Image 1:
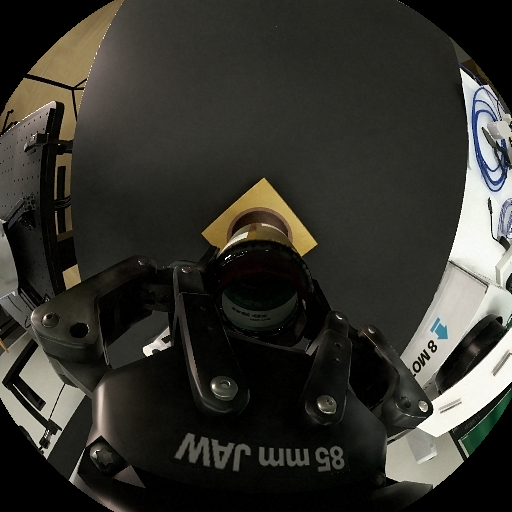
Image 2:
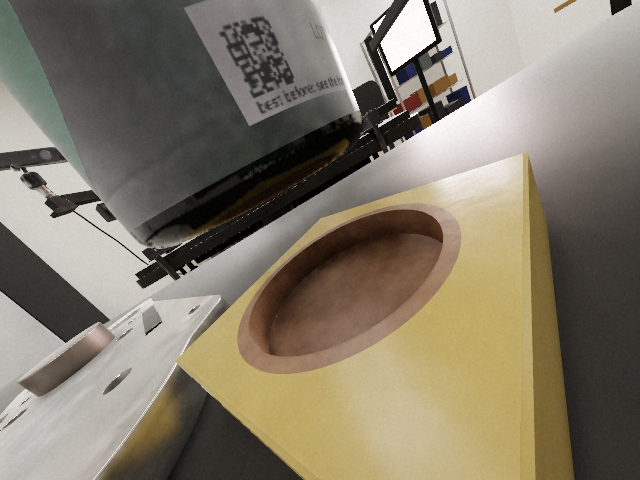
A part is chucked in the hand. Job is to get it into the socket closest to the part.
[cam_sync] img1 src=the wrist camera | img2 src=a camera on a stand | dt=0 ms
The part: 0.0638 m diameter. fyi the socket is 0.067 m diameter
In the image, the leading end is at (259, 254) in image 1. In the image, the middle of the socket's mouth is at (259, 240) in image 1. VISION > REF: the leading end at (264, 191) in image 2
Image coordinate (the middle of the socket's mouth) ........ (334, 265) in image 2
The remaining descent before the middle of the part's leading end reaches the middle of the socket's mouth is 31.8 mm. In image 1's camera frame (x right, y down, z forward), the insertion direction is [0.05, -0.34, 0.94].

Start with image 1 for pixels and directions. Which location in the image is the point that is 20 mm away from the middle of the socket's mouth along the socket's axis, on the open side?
(258, 245)

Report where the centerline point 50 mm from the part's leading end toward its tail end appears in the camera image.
(259, 272)

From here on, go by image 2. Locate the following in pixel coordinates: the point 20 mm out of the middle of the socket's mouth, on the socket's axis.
(302, 214)

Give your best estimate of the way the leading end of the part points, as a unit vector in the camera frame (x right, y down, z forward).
[0.45, 0.83, 0.34]

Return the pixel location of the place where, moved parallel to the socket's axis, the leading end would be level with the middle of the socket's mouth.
(320, 276)

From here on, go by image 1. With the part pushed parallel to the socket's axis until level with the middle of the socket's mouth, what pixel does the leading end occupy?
(260, 245)

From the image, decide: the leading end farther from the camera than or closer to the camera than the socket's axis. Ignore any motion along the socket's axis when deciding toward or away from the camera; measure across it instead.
farther

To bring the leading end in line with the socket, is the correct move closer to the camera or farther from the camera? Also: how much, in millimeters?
closer, 5.7 mm

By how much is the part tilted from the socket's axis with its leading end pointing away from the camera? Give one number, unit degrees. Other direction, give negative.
4.0

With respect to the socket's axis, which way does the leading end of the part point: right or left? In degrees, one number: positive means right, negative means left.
-1.4
